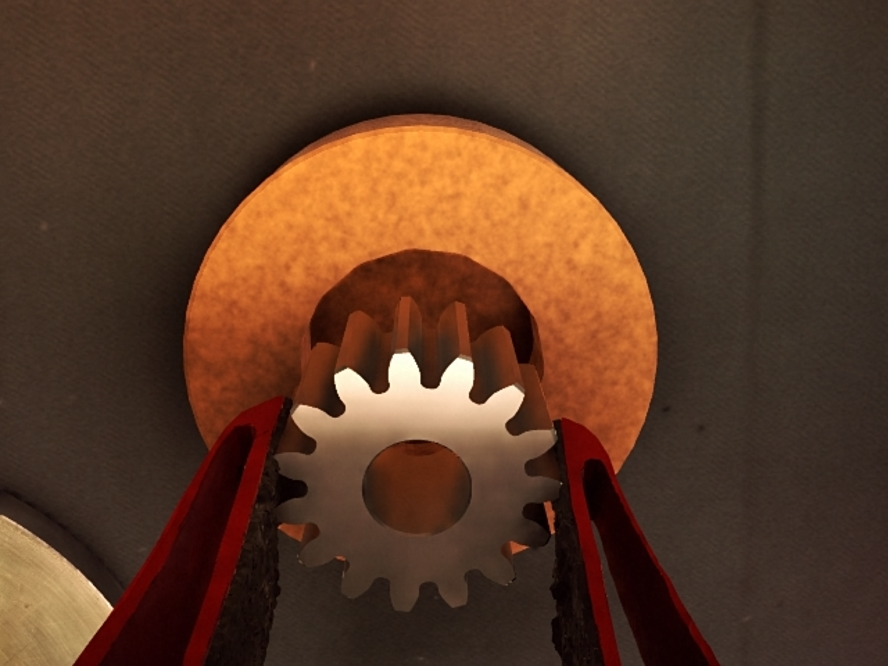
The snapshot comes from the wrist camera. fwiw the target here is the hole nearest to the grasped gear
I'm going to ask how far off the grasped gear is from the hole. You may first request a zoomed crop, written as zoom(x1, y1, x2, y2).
zoom(160, 140, 610, 590)
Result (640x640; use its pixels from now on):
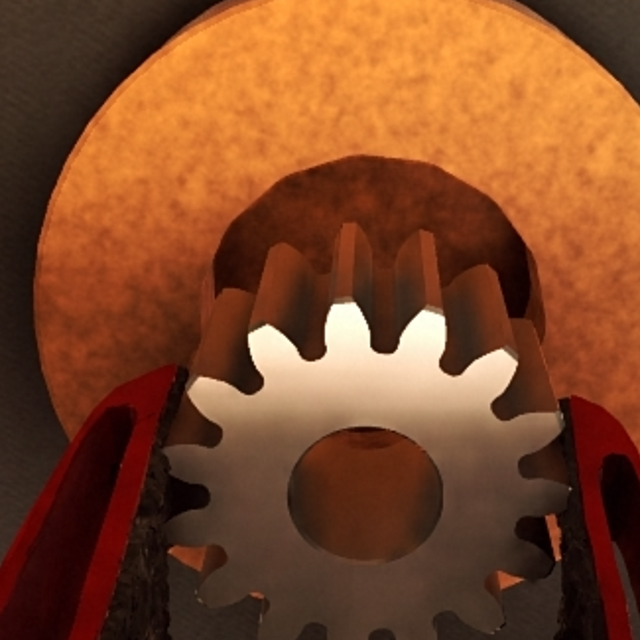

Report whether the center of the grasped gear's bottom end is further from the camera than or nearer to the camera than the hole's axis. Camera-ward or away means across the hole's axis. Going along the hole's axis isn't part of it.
further

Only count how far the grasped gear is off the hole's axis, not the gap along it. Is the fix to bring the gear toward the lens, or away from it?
Toward the lens, 3.3 mm.

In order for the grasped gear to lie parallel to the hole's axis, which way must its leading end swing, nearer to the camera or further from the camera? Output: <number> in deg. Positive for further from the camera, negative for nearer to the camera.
1

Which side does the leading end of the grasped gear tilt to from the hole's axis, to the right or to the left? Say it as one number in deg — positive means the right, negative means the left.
1

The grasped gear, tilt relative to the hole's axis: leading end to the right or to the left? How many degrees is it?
right, 1 degree

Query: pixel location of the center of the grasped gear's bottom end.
[367, 391]

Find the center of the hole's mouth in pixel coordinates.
[372, 325]

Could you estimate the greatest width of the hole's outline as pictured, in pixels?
346 px

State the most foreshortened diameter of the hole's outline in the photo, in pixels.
323 px

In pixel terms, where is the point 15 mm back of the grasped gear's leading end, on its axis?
[366, 449]

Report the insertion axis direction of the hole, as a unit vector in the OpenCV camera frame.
[-0.03, -0.31, 0.95]

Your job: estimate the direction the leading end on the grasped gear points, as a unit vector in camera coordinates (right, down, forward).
[-0.02, -0.33, 0.94]

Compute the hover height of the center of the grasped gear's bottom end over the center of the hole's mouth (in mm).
13.7 mm

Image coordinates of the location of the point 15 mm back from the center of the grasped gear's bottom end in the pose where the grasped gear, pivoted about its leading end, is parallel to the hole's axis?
[368, 446]

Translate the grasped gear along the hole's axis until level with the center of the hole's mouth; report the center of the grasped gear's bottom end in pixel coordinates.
[367, 349]
